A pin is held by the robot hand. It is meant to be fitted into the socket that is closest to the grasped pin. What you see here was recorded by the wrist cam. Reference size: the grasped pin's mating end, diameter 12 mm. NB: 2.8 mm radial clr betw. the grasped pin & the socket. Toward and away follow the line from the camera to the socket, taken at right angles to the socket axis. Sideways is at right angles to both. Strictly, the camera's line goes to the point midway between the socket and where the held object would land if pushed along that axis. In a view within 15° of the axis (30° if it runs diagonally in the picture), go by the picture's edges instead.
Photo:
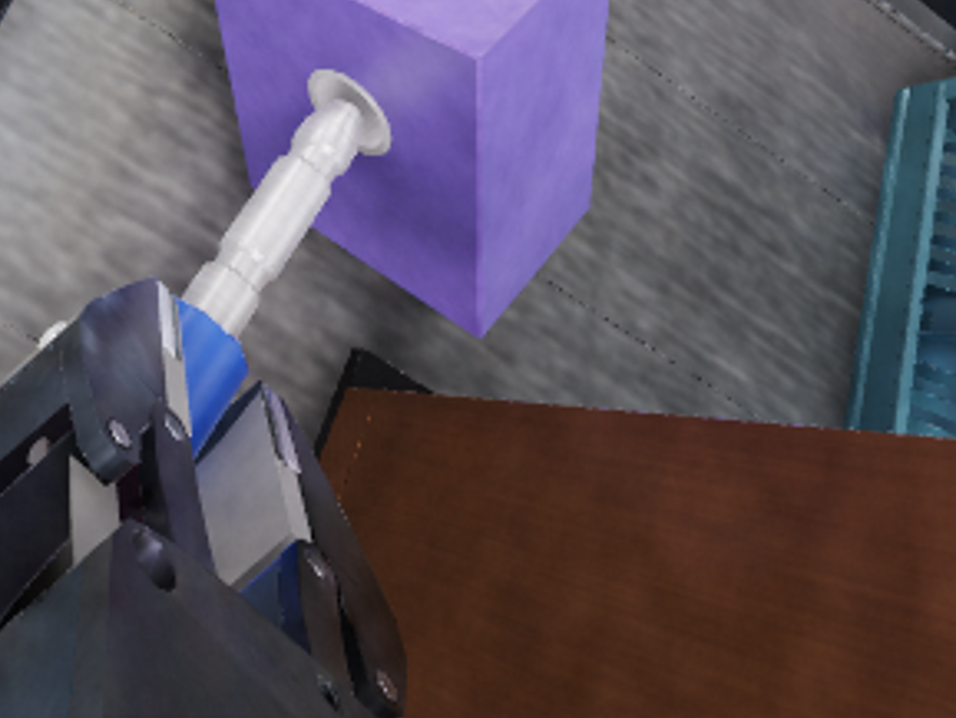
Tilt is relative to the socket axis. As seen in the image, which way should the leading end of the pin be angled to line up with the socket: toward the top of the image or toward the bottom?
bottom

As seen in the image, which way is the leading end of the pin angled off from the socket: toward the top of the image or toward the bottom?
top

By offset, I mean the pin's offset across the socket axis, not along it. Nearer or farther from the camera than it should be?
nearer
